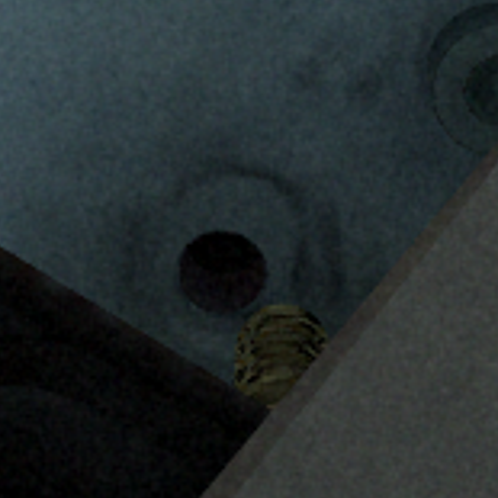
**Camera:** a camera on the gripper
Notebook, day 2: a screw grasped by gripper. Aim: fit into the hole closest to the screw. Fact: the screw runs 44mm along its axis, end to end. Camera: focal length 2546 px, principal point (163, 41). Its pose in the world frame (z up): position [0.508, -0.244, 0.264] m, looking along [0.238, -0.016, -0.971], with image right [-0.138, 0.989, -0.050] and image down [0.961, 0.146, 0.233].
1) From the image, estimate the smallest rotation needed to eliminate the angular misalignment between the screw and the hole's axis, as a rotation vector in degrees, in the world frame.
[0, 0, 0]
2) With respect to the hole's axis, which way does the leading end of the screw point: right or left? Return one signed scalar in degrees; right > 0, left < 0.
0.4
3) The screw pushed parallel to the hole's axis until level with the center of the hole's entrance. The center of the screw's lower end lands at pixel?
(287, 233)
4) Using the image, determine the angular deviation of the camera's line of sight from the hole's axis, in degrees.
18.8
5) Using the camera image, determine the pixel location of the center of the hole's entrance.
(221, 274)
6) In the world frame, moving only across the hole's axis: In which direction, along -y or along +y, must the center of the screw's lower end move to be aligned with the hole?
-y
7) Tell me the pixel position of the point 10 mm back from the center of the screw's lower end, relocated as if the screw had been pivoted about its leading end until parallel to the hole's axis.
(286, 385)
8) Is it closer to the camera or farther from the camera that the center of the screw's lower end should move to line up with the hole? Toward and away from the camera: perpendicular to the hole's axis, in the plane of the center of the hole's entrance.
Farther
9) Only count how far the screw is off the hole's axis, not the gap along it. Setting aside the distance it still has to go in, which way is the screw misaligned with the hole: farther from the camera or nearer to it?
Nearer
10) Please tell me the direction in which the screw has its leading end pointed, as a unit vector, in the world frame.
[0.01, 0.01, -1.00]
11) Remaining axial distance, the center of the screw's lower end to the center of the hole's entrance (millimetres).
29.2 mm
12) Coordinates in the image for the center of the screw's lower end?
(286, 341)
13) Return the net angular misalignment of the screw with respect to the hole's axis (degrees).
0.6
